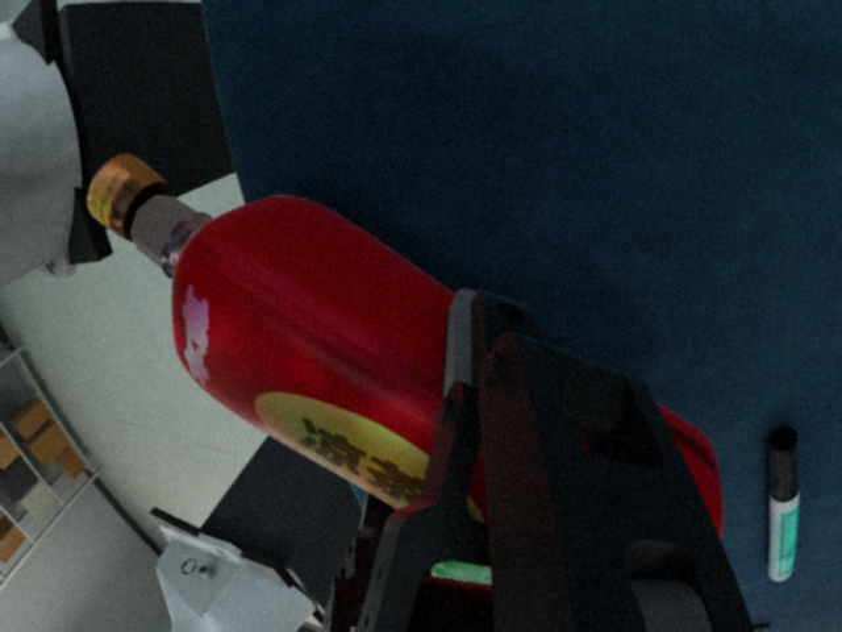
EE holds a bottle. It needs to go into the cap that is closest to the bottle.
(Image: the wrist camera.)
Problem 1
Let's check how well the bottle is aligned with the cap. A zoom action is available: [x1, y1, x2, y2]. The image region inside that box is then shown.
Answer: [100, 140, 380, 420]
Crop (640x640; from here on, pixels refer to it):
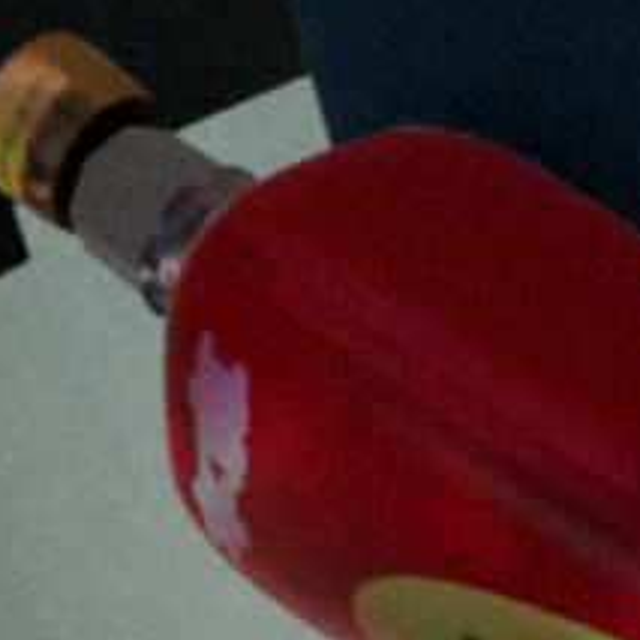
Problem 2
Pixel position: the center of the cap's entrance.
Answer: [109, 166]
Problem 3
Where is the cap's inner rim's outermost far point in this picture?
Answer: [139, 189]
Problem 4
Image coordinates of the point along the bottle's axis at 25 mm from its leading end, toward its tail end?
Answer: [213, 253]
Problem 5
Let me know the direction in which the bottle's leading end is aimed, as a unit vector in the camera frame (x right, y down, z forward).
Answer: [-0.85, -0.51, 0.13]
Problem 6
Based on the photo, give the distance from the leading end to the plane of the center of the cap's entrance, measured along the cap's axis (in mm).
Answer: 6.3
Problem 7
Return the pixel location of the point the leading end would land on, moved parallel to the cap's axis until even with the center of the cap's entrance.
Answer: [103, 172]
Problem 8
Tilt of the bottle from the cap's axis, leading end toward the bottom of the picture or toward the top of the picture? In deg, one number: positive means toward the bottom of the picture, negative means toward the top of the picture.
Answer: 1
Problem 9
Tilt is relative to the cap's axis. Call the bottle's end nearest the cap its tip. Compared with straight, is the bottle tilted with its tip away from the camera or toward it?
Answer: It's tilted with its tip away from the camera.
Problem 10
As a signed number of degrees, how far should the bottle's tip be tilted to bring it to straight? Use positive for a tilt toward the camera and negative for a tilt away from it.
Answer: +10°
